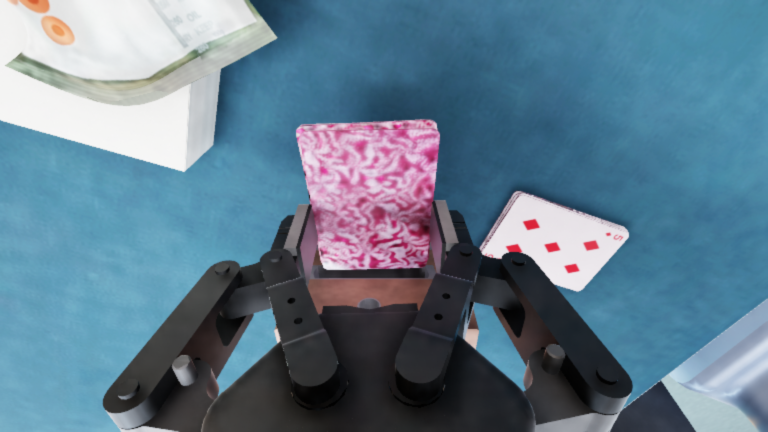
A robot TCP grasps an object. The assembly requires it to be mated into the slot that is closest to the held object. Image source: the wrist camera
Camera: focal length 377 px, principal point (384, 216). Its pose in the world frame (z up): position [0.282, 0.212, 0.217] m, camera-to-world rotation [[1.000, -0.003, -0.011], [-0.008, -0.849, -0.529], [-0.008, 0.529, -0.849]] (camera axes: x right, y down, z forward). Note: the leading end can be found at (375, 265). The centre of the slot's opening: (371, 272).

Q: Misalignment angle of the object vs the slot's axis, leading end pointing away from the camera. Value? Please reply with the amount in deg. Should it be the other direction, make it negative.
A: 11
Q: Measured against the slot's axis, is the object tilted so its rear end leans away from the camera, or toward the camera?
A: Toward
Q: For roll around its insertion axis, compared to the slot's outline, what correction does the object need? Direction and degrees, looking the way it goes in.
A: Clockwise 2°
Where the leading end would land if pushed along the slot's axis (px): (375, 267)
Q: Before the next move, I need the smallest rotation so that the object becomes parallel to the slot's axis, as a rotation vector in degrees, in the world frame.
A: [-11, 0, -1]
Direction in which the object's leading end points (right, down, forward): [0.02, 0.73, 0.68]
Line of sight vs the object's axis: 40°
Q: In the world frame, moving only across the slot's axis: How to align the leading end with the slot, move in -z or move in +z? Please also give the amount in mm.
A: 3.7 mm +z
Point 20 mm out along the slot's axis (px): (369, 242)
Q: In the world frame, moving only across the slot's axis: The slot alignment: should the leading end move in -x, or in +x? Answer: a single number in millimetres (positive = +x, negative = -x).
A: -2.3
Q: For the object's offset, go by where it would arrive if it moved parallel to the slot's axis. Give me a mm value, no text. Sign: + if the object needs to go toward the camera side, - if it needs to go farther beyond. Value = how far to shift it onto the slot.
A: 3.6
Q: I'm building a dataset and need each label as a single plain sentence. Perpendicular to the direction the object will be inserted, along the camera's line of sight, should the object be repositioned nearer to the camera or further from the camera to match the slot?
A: It should be repositioned nearer to the camera.
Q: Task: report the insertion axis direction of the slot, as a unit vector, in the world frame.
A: [0.00, -1.00, 0.00]
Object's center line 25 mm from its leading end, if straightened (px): (374, 228)
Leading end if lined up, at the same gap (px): (370, 269)
